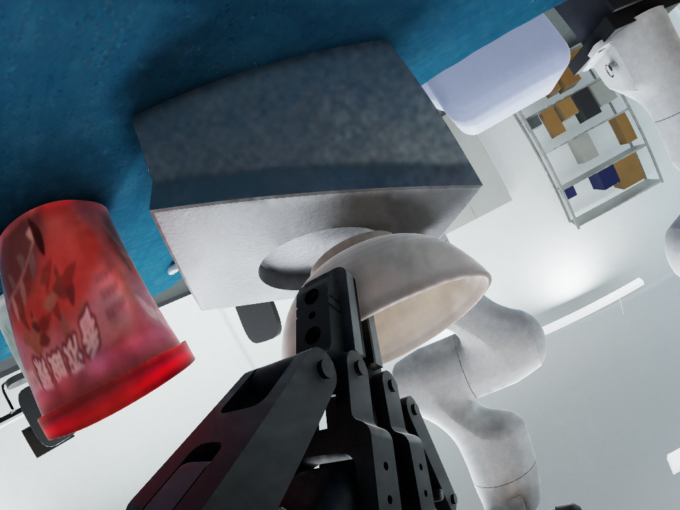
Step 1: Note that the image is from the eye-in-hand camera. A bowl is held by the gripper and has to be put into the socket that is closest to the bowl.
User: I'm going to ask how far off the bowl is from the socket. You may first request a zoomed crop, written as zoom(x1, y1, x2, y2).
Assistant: zoom(190, 90, 510, 410)
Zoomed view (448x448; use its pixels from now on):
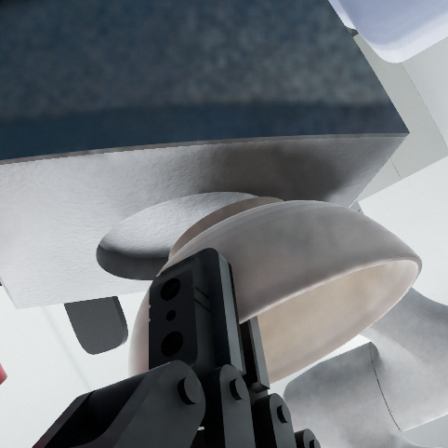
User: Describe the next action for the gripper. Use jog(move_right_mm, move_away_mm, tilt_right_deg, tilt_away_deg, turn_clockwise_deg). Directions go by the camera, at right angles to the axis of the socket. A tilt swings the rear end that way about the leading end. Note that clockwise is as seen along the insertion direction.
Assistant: jog(-18.4, 5.4, -9, 5, 0)
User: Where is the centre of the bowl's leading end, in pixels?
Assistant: (230, 240)
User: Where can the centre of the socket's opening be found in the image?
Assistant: (186, 242)
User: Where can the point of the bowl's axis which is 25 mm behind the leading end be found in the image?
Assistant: (255, 290)
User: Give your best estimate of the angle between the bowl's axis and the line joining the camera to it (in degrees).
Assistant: 63
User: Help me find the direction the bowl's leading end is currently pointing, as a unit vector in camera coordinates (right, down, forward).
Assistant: [-0.38, -0.78, 0.50]
